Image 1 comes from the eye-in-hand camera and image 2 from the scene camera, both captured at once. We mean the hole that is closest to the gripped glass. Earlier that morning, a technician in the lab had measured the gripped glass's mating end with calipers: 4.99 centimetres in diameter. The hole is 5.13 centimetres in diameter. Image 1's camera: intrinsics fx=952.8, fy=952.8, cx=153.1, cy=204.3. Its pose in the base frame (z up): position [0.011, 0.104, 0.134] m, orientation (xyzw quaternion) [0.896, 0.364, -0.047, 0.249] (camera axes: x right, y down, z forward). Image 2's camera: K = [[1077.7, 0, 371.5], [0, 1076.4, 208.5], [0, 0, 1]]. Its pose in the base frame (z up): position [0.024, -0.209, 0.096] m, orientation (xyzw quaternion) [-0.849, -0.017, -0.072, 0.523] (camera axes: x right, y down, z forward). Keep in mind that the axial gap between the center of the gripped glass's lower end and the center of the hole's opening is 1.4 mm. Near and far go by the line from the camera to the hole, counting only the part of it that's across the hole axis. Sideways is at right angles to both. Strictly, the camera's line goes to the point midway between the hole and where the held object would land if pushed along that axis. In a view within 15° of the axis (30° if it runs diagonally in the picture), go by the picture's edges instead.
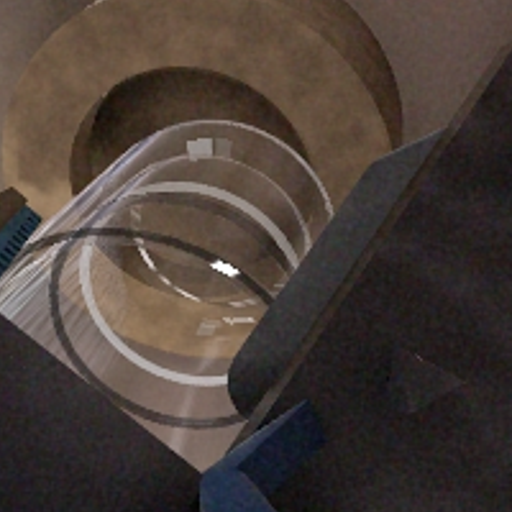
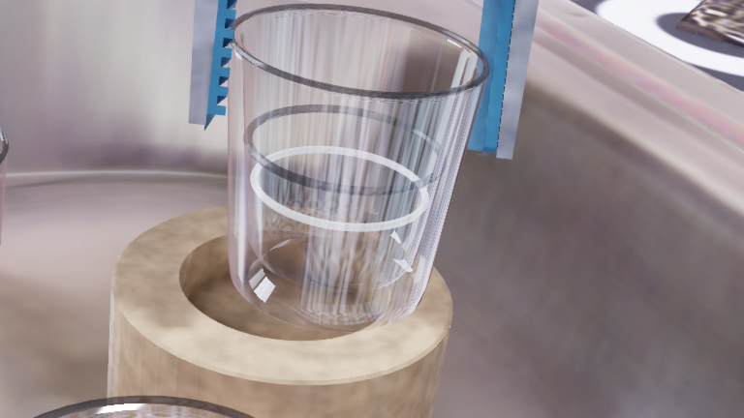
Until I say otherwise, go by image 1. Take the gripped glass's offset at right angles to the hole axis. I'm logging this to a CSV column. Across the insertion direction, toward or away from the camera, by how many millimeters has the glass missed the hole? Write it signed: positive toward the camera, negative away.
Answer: -3.5
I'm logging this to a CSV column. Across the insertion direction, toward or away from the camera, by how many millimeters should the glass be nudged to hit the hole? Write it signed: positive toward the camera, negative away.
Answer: 3.5
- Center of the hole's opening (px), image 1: [188, 188]
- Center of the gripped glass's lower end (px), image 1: [219, 225]
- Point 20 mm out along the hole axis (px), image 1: [163, 231]
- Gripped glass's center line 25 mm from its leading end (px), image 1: [190, 285]
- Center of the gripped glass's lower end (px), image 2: [326, 281]
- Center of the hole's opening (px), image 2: [285, 280]
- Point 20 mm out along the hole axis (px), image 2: [294, 208]
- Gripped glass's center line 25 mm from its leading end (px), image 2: [339, 189]
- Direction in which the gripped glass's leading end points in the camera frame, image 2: [-0.14, 0.88, 0.45]
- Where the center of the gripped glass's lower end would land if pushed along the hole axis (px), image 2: [326, 286]
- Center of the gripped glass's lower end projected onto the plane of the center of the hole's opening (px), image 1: [221, 222]
